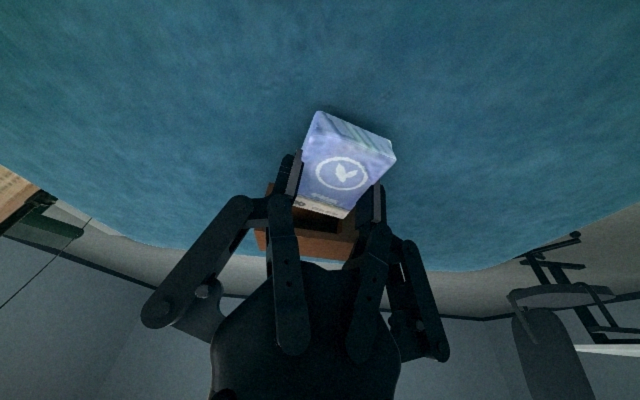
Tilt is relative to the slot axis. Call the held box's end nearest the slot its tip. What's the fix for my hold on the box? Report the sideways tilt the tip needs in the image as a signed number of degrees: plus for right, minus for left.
12°
